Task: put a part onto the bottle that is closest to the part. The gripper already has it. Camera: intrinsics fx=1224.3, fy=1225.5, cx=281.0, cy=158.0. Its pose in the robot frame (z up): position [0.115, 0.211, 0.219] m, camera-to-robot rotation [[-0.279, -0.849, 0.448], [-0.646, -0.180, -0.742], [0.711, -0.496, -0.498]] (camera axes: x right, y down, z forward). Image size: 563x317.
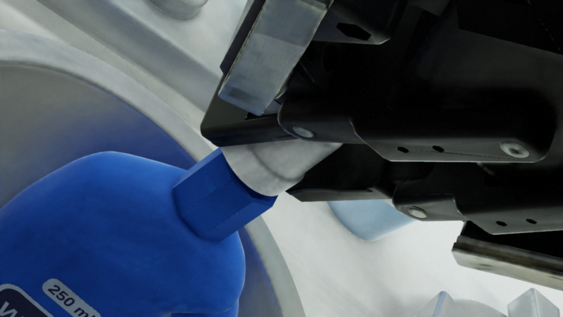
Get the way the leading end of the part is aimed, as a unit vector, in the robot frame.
[0.04, -0.01, -1.00]
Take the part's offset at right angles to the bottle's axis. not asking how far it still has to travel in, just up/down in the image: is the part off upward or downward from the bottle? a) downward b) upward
b
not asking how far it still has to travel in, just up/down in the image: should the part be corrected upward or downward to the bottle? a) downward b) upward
a
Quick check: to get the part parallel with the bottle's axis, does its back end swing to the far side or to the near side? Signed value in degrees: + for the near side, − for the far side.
-1
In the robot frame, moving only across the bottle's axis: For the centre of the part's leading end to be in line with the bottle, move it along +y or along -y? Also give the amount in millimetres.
-y, 1 mm
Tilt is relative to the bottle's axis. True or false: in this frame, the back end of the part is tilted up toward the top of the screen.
False
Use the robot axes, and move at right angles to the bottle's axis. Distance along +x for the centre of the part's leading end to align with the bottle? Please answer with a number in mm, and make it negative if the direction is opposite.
-4
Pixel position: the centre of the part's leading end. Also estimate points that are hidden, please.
[252, 151]
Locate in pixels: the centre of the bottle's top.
[252, 172]
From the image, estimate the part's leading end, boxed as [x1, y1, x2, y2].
[216, 108, 287, 196]
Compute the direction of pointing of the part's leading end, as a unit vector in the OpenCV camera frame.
[-0.72, 0.47, 0.52]
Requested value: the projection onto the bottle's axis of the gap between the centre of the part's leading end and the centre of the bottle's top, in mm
3 mm
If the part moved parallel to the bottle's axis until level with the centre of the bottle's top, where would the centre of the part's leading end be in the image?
[245, 157]
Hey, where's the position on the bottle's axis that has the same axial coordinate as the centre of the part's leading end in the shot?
[259, 166]
